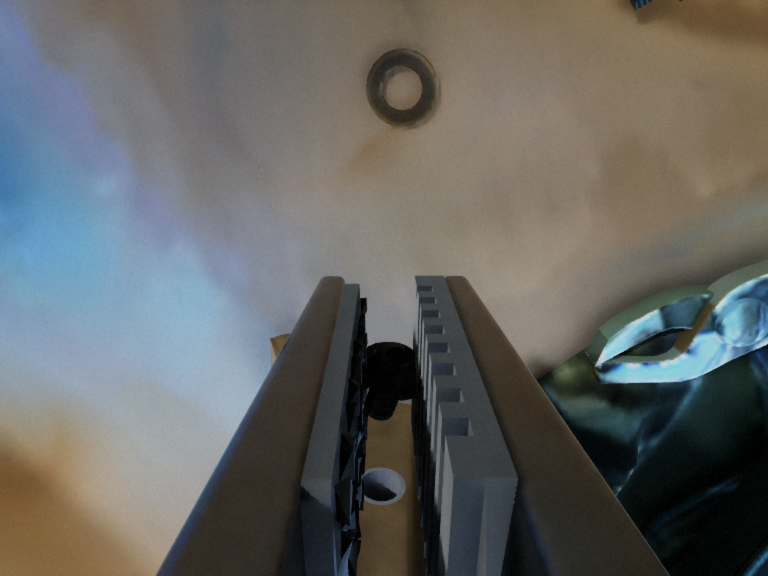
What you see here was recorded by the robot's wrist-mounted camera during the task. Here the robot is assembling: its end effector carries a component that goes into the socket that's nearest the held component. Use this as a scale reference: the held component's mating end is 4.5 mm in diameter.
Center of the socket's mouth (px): x=380, y=485
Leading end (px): x=378, y=409
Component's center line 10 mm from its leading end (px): x=395, y=363
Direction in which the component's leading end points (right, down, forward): [-0.25, 0.78, 0.58]
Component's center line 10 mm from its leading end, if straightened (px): x=381, y=349
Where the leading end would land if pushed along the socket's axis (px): x=373, y=493
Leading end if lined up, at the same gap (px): x=385, y=402
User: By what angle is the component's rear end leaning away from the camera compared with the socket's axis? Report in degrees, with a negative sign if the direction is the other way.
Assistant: -16
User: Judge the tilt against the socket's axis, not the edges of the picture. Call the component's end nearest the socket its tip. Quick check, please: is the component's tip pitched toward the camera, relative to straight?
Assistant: No
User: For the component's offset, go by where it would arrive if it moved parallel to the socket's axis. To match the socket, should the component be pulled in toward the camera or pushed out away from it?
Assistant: Pushed out
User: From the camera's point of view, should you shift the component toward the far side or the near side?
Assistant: The far side
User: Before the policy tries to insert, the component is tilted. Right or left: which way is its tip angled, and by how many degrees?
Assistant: Left, 12 degrees
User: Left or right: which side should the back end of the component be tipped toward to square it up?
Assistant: Left
